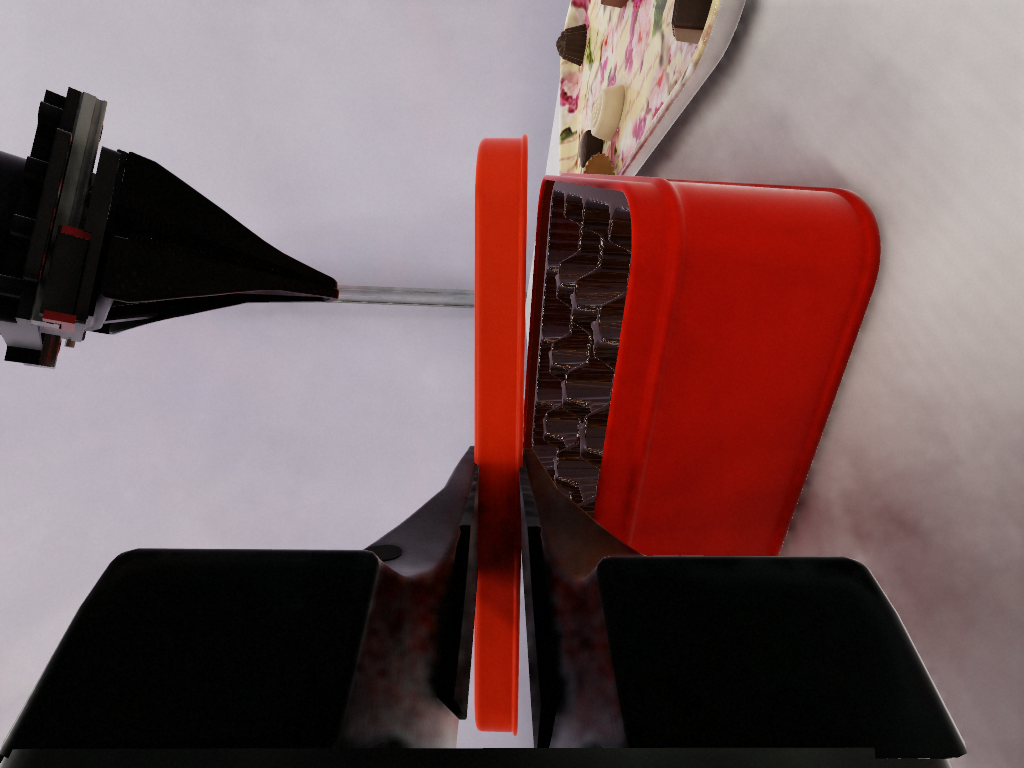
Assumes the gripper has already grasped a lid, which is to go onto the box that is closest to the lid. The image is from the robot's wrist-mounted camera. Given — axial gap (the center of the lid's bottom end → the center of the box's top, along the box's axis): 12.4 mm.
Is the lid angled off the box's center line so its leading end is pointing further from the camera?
no

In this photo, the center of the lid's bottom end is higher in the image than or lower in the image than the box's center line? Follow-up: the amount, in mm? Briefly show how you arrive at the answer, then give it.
Leading end at (522, 406), box at (549, 391)
Gap along the axis ≈ 12.4 mm
Pushed straight on, it lands at (548, 407)
Its miss has a component of 15.6 px toward the bottom of the picture
Scale that way ≈ 2.16 px/mm
Offset = 15.6 / 2.16 = 7.2 mm
Answer: 7.2 mm lower

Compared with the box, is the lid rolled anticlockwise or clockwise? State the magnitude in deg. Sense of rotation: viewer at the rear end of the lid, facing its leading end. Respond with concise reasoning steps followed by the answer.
Across its leading end, its midline runs from (519, 593) to (526, 193)
Matched to the box, that would run from (519, 562) to (526, 187)
So it's rolled about 15° anticlockwise
Answer: 15° anticlockwise
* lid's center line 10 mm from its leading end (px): (500, 406)
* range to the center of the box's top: 22.4 cm
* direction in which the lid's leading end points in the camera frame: [1.00, 0.02, -0.02]
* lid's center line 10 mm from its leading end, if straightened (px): (500, 406)
